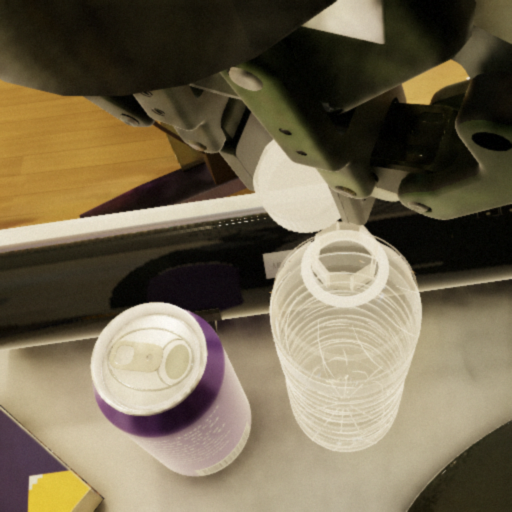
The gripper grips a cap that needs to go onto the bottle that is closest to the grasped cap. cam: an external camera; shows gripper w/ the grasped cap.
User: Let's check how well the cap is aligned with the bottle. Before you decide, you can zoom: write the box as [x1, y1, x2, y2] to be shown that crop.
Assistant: [210, 130, 400, 320]
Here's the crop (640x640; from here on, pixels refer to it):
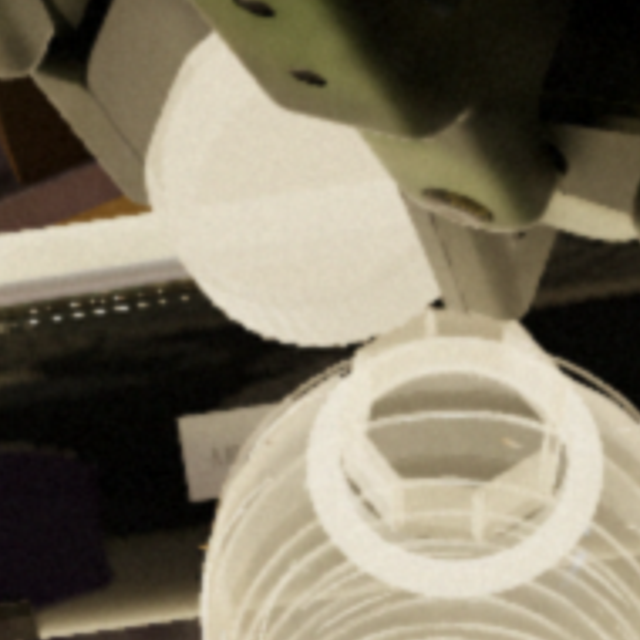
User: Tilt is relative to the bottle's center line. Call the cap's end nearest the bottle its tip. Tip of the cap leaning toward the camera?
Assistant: No
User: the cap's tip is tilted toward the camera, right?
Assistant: no
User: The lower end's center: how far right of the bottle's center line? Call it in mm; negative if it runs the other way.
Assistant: -11
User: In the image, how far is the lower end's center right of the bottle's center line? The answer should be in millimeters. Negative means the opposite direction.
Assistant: -11
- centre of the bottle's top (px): (454, 402)
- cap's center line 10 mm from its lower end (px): (308, 160)
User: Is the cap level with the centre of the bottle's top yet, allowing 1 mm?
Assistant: no
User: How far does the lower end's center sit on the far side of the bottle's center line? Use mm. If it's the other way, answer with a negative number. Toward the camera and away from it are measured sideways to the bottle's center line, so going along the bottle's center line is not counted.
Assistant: 5
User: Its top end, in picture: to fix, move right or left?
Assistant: right
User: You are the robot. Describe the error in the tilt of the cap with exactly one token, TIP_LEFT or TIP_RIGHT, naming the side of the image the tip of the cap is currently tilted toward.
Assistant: TIP_RIGHT
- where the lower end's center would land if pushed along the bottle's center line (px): (342, 365)
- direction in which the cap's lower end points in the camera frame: [0.26, 0.21, 0.94]
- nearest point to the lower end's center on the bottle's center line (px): (455, 234)
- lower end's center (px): (328, 195)
